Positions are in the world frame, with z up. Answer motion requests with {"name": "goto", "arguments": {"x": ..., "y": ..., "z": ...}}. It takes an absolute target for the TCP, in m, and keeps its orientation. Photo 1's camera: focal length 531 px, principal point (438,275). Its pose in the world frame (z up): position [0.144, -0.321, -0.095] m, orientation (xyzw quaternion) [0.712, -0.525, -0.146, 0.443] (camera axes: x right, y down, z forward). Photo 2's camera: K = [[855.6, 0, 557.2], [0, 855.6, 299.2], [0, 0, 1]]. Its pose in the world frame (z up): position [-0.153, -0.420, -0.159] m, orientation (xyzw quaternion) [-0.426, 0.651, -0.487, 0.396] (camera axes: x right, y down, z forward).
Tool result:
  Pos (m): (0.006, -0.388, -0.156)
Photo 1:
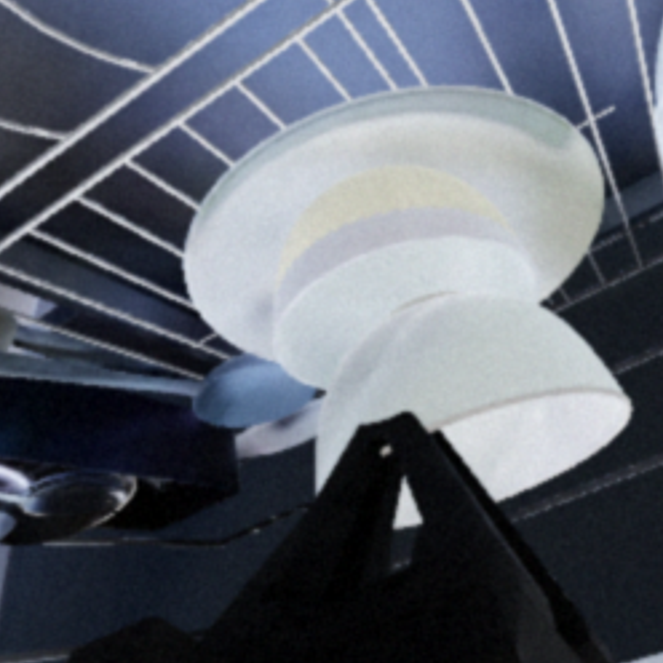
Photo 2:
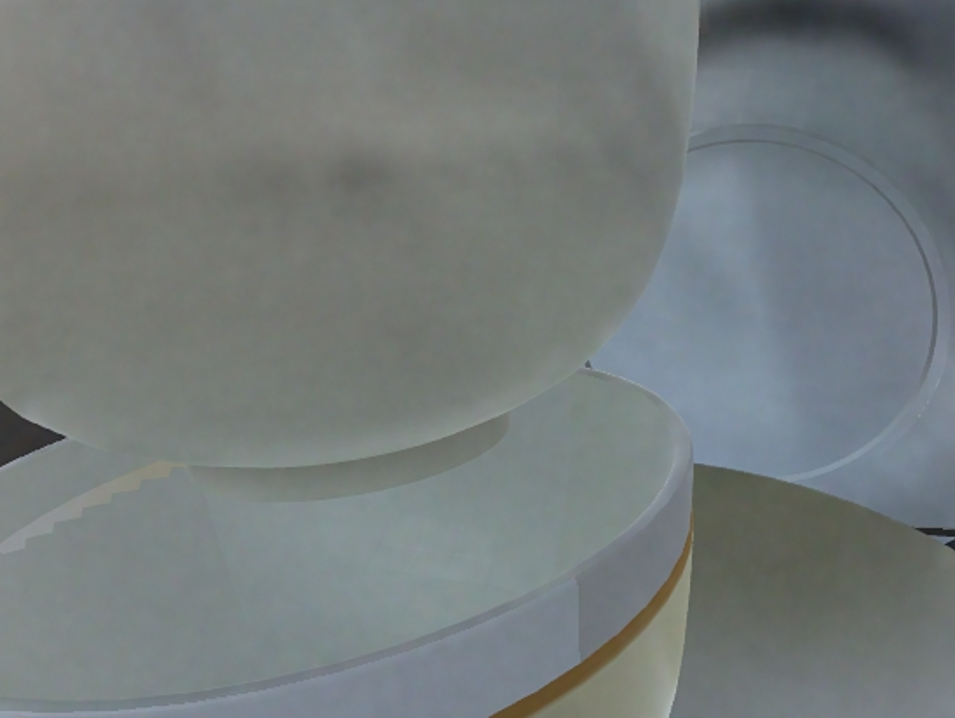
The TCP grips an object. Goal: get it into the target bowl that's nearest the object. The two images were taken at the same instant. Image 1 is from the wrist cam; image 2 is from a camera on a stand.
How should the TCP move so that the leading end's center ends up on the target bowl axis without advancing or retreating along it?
{"name": "goto", "arguments": {"x": 0.003, "y": -0.381, "z": -0.156}}
